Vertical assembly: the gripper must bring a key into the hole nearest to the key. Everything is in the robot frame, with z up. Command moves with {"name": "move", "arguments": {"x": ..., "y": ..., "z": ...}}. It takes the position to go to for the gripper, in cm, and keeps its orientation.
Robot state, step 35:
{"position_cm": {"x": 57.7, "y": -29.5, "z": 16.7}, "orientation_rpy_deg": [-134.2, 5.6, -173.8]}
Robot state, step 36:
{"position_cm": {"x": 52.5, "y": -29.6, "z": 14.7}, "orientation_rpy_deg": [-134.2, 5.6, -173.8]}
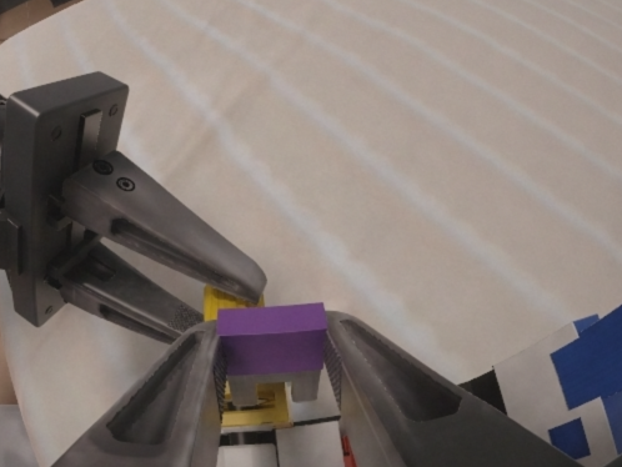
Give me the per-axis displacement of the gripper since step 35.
{"x": -5.2, "y": -0.1, "z": -2.0}
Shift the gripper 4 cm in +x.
{"name": "move", "arguments": {"x": 56.5, "y": -29.6, "z": 14.7}}
